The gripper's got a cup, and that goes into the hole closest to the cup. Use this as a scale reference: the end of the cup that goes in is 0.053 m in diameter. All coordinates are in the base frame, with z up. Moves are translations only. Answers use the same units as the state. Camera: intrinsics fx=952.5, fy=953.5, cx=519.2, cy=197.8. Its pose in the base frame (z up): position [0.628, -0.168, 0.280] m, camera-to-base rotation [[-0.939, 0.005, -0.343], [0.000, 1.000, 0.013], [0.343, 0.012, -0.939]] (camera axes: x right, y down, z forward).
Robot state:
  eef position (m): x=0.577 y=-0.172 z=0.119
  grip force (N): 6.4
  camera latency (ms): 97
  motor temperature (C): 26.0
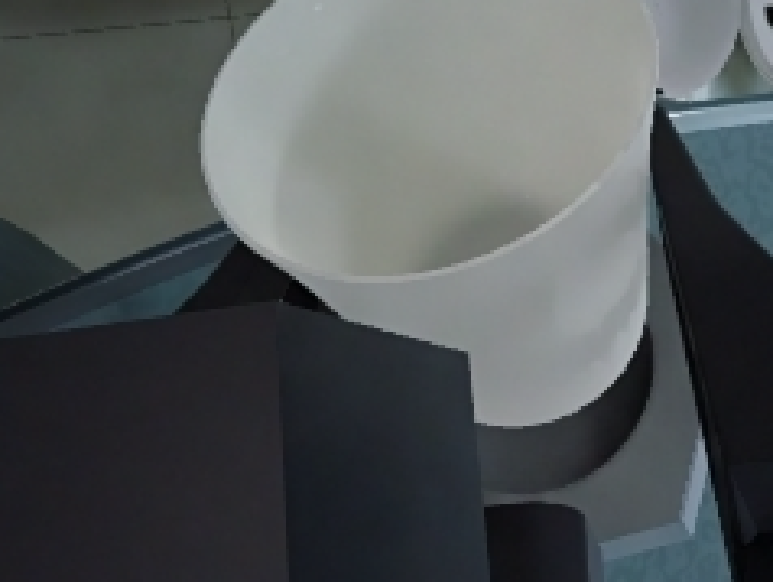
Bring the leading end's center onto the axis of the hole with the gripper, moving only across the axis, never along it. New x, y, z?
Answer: x=0.582 y=-0.170 z=0.117
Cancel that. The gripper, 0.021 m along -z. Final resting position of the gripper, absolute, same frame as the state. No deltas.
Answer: x=0.577 y=-0.172 z=0.098
